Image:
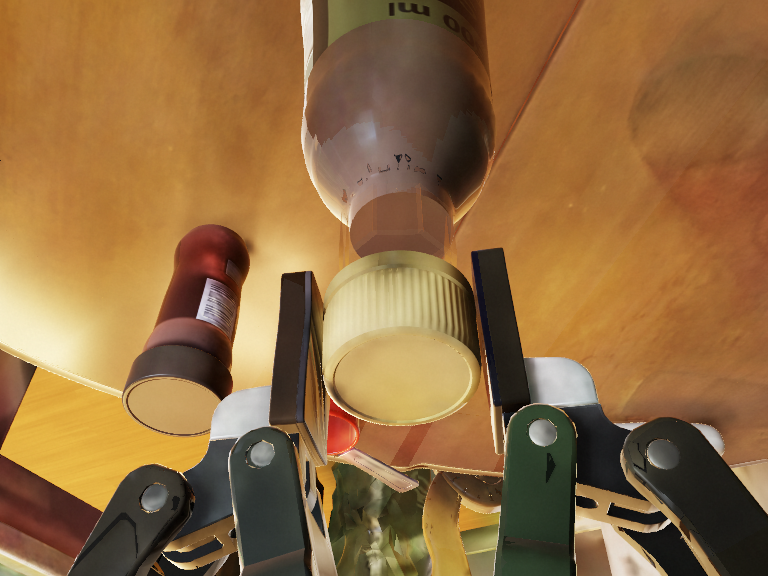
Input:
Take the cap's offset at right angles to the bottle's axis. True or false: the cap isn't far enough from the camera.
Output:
False
